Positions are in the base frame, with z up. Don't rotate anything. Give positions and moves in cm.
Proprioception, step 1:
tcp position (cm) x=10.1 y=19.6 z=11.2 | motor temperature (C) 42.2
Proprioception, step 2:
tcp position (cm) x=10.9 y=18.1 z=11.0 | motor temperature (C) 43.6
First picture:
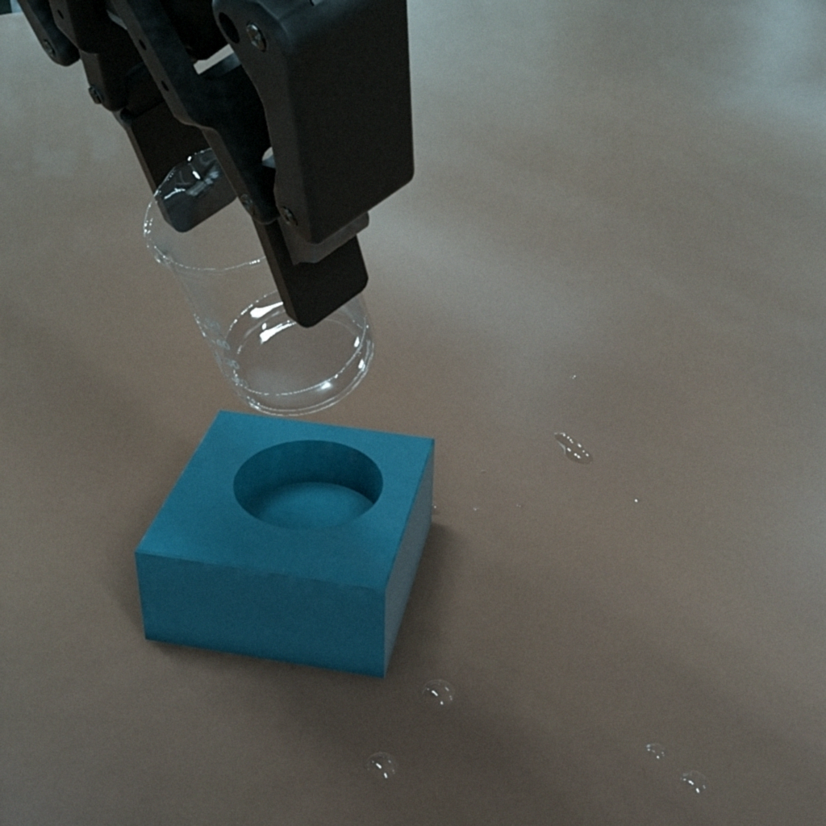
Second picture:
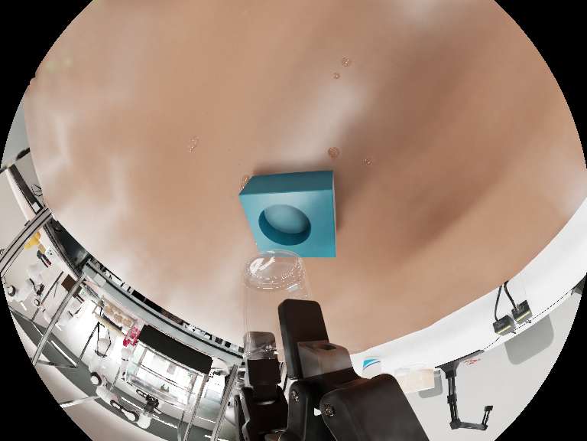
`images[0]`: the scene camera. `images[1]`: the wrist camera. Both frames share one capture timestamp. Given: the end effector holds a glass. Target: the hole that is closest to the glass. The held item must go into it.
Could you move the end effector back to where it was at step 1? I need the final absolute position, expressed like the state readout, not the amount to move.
x=10.1 y=19.6 z=11.2

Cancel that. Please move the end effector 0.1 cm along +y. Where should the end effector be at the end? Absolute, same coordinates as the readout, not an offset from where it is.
x=10.9 y=18.2 z=11.0
